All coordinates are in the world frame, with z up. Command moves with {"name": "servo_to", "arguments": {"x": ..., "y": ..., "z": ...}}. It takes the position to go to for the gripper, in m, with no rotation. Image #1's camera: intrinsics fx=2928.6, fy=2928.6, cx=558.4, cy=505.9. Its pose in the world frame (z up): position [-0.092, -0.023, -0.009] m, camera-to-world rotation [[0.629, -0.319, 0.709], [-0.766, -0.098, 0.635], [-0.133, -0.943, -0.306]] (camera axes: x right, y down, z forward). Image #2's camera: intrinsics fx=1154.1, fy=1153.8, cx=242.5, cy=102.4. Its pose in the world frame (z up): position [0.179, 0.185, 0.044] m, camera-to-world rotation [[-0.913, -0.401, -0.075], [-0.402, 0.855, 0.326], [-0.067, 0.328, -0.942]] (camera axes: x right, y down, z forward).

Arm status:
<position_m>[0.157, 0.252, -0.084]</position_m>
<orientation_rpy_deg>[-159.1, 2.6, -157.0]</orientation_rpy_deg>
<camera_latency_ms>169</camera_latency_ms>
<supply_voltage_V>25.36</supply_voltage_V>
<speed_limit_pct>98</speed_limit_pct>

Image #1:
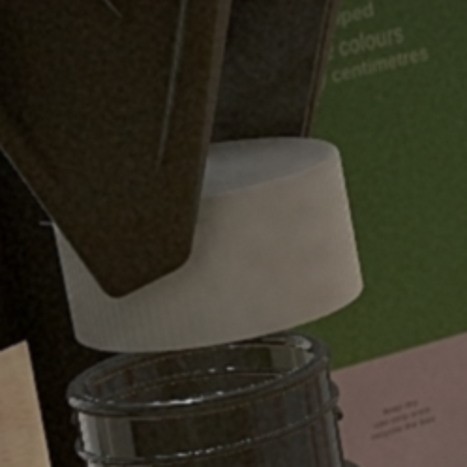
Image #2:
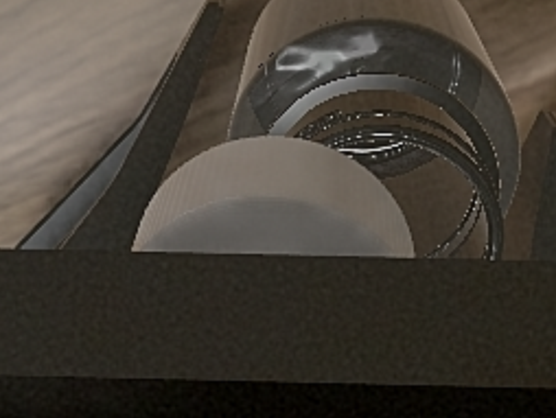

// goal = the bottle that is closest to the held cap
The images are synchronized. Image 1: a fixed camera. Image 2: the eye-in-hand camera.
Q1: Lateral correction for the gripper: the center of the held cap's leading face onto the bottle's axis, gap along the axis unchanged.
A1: {"name": "servo_to", "arguments": {"x": 0.145, "y": 0.244, "z": -0.084}}
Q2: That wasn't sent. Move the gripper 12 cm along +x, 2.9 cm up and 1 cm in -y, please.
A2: {"name": "servo_to", "arguments": {"x": 0.277, "y": 0.242, "z": -0.055}}
